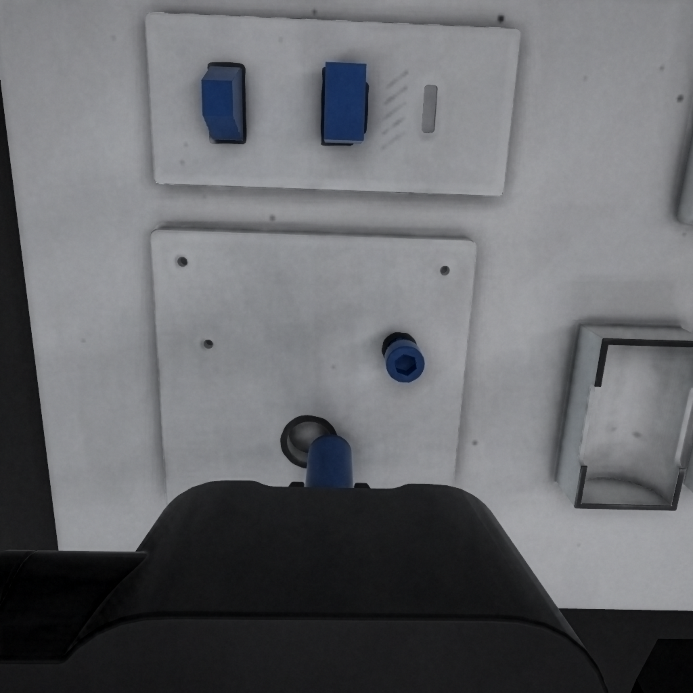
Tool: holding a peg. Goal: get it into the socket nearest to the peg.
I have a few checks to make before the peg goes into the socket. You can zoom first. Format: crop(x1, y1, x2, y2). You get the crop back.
crop(260, 380, 410, 530)
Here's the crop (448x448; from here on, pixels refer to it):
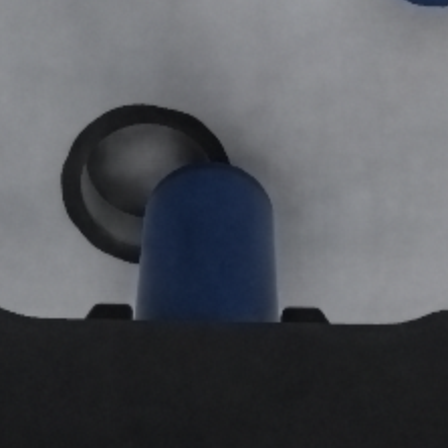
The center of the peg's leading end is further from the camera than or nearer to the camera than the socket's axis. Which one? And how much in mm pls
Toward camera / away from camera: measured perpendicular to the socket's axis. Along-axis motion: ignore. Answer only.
1.3 mm further
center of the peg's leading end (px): (209, 218)
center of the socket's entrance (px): (148, 186)
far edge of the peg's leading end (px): (205, 276)
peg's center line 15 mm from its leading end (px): (207, 280)
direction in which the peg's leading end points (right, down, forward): [-0.02, -0.30, 0.95]
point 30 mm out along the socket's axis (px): (136, 308)
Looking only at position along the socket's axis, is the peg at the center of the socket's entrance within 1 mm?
no
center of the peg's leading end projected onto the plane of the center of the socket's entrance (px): (209, 198)
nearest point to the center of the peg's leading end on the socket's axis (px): (146, 205)
